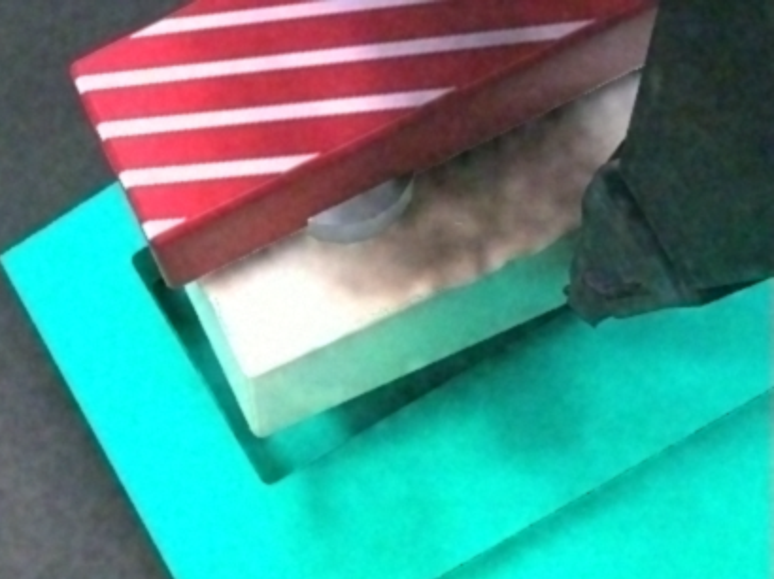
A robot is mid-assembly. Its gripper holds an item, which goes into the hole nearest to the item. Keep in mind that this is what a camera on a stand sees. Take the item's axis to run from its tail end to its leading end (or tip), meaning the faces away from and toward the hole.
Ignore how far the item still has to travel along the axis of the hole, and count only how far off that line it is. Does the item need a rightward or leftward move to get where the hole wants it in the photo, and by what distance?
Leftward, 4.3 mm
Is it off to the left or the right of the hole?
right
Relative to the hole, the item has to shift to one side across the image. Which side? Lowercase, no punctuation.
left
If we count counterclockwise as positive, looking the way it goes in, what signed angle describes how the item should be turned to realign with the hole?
5.7°
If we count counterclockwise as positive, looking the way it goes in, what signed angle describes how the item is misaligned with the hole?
-5.7°
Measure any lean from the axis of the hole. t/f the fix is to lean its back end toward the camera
true
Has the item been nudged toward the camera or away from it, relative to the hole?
Toward it
